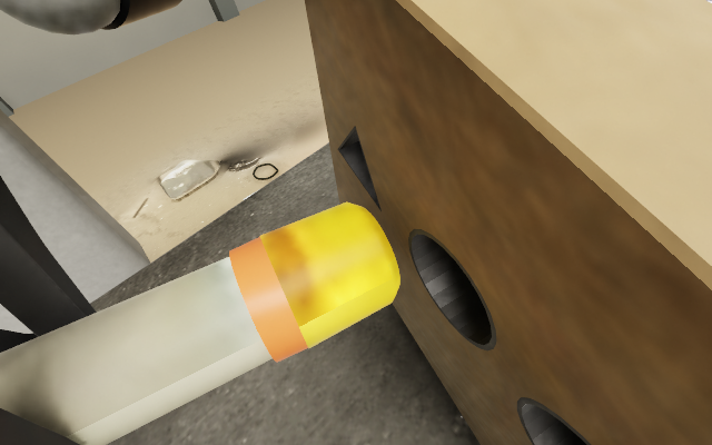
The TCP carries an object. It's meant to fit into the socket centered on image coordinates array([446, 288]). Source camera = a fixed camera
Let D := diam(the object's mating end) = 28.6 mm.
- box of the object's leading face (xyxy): [352, 201, 402, 293]
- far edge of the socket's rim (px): (429, 292)
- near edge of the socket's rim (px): (471, 283)
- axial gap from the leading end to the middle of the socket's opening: 8.9 mm
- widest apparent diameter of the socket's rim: 131 px
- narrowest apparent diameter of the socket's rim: 40 px
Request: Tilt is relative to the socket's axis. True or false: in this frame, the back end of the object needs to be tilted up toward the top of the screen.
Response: False
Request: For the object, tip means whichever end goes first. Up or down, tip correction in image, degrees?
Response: Up 3°
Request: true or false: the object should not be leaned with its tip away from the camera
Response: true
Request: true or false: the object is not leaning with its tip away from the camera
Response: false
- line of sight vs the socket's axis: 72 deg
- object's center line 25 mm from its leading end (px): (285, 290)
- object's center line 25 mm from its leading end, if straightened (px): (289, 296)
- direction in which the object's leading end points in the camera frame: [0.89, -0.39, 0.26]
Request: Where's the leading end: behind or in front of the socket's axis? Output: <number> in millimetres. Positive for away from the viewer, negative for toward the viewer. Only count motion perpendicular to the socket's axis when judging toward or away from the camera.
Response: 5.5
